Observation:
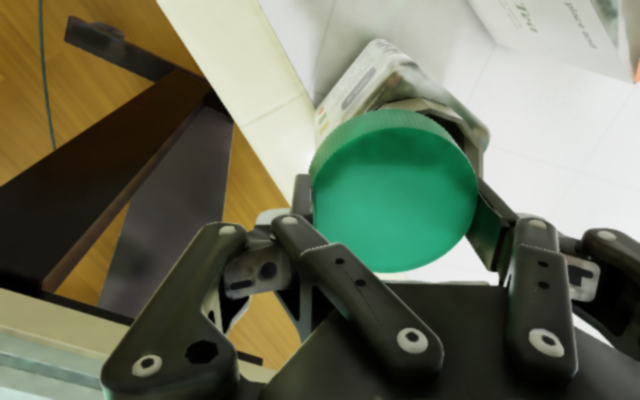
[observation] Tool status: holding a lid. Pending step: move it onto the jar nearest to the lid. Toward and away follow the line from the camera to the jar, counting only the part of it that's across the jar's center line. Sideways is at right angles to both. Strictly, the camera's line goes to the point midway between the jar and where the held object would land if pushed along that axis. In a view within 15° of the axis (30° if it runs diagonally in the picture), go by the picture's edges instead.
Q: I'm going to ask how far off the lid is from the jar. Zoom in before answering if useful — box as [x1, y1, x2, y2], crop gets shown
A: [170, 0, 530, 360]
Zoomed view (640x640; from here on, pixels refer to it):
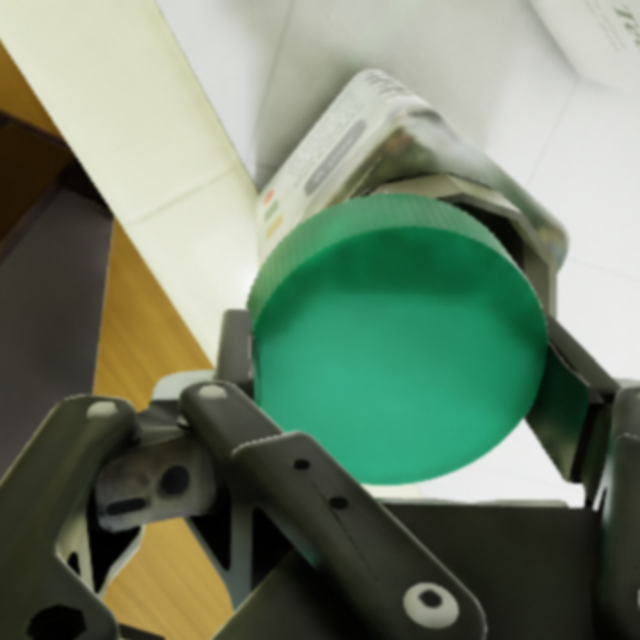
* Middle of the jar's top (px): [438, 313]
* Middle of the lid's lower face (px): [380, 327]
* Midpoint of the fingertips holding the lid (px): [379, 338]
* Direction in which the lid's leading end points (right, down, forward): [-0.03, -0.50, 0.87]
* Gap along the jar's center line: 5 mm
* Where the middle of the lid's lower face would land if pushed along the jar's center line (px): [377, 318]
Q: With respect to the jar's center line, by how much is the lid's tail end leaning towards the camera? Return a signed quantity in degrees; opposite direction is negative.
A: -1
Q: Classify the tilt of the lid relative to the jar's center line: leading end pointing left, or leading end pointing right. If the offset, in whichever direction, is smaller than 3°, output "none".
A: none
